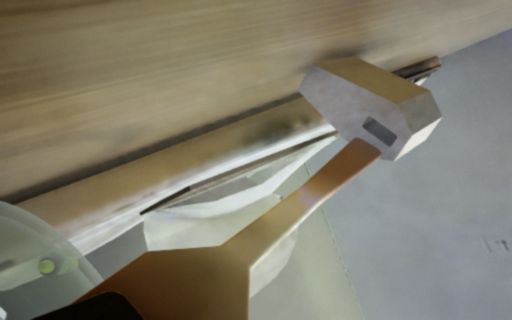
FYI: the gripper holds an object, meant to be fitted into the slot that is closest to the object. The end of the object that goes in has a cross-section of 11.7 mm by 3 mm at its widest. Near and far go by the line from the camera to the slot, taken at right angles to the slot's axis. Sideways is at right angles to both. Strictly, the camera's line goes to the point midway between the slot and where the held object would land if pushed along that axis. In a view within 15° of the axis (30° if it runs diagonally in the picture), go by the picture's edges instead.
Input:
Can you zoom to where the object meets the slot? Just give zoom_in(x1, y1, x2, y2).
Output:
zoom_in(320, 70, 450, 200)
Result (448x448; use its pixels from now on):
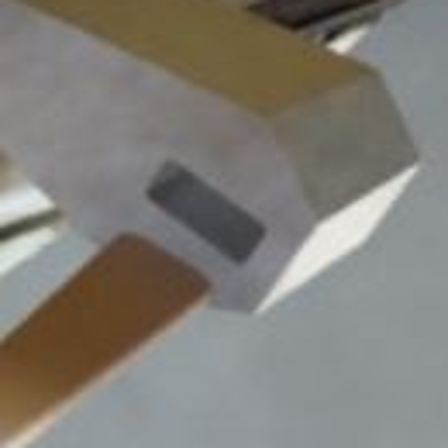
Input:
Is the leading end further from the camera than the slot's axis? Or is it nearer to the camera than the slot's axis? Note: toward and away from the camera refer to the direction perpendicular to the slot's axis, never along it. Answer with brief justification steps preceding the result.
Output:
Leading end at (168, 264), slot at (204, 211)
Gap along the axis ≈ 18.4 mm
Pushed straight in, it lands at (224, 232)
Its miss has a component of 7.2 px nearer to the camera
Scale that way ≈ 8.36 px/mm
Offset = 7.2 / 8.36 = 0.9 mm
Answer: Nearer
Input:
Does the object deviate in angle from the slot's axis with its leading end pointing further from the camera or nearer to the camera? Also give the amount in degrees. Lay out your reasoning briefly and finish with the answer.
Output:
Leading end at (168, 264)
30 mm back along its center line: (80, 337)
If it were straight, that would be at (54, 327)
The difference has a component of 17.7 px nearer to the camera
At about 9.72 px/mm, that's 17.7 / 9.72 = 1.8 mm
Its rear end leans asin(1.8 / 30) = 3° that way, so its leading end points further from the camera
Answer: 3° further
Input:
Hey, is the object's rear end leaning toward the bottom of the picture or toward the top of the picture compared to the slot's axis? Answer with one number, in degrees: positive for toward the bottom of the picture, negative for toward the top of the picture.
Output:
4
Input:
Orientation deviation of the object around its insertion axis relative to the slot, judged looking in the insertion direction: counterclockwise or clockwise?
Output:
counterclockwise
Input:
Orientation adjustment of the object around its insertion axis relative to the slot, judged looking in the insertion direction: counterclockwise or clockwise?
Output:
clockwise
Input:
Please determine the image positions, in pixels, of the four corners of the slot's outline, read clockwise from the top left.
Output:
(167, 155), (269, 229), (242, 267), (142, 194)
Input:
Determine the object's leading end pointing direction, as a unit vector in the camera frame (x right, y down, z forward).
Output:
[0.44, -0.25, 0.86]
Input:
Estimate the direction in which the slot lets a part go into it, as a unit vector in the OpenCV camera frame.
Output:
[0.52, -0.21, 0.83]
